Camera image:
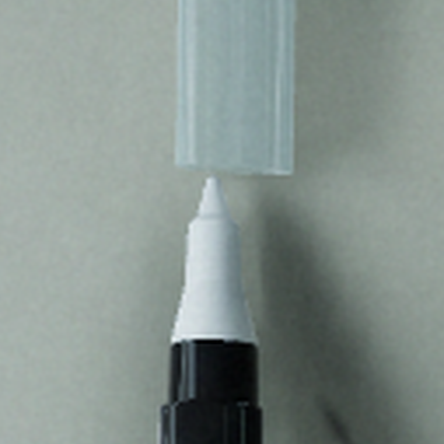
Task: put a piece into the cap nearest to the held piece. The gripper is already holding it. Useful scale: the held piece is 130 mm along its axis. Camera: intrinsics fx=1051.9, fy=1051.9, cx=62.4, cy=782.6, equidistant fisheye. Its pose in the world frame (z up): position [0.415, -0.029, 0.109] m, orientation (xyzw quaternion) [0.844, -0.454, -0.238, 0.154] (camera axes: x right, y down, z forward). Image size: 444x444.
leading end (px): (213, 175)
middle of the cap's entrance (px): (235, 169)
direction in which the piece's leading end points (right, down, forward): [0.01, -0.97, -0.23]
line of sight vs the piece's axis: 70.0°
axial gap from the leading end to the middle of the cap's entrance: 0.5 mm
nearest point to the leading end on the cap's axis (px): (235, 175)
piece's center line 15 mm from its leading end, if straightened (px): (210, 325)
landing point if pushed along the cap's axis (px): (213, 170)
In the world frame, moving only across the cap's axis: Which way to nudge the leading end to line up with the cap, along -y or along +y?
-y
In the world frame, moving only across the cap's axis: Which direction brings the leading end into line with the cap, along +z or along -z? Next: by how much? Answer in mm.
Hard to tell from this view: somewhere between 5.0 mm -z and 6.0 mm +z. A closer look or another angle would help.
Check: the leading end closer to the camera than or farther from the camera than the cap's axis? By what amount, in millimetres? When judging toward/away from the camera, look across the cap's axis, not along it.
Can't tell exactly from this view: probably between 6.0 mm closer and 16.0 mm farther. A closer look or another angle would help.
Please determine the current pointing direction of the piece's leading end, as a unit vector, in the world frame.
[0.80, 0.53, -0.28]
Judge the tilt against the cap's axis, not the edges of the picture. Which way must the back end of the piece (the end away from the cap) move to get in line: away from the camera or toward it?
Away from the camera
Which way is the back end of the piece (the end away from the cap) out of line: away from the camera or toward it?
Toward it
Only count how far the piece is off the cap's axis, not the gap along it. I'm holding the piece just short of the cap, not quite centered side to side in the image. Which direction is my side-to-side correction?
Rightward.
